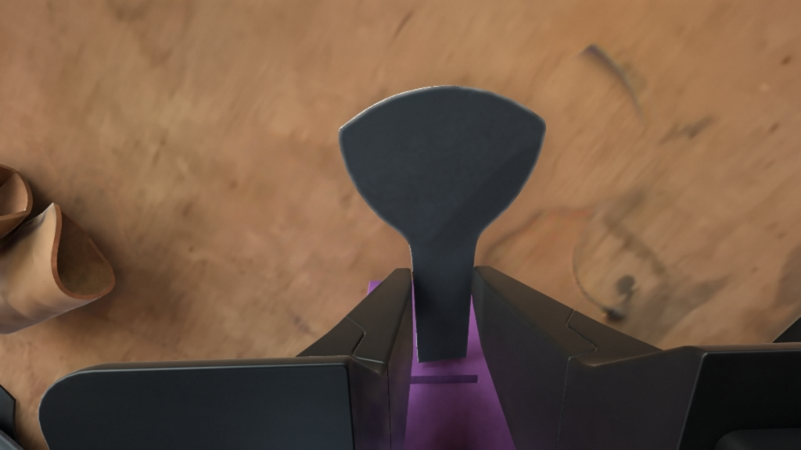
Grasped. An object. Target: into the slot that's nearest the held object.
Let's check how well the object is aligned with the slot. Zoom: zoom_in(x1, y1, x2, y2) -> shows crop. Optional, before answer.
zoom_in(240, 100, 550, 410)
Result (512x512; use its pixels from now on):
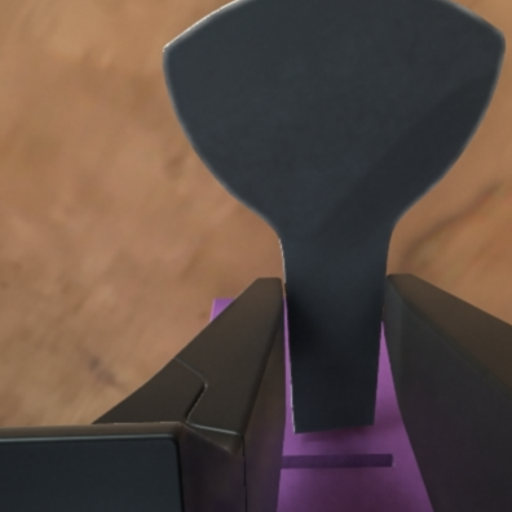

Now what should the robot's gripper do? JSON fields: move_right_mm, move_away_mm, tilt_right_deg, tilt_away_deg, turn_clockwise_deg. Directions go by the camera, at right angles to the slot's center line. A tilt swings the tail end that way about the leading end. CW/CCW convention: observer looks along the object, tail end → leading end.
{"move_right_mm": -0.4, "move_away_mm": -6.2, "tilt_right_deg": 0, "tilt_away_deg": 0, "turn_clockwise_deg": 8}

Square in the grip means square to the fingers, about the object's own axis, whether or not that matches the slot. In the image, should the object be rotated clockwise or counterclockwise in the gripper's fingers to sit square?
clockwise

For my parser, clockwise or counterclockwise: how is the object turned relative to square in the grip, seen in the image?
counterclockwise

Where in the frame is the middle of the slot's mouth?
[331, 461]

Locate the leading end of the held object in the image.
[333, 427]

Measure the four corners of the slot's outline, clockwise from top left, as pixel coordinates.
[269, 455], [392, 453], [395, 466], [268, 469]

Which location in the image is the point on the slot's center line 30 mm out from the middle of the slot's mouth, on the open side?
[331, 296]

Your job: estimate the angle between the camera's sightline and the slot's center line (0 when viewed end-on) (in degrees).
50 deg

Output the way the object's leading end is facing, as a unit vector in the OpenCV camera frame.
[0.03, 0.94, 0.34]

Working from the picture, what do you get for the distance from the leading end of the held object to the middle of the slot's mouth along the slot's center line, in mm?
1.8 mm

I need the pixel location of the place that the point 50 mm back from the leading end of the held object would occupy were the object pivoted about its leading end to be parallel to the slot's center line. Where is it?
[334, 142]

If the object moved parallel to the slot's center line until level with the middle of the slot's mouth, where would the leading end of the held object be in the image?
[333, 436]
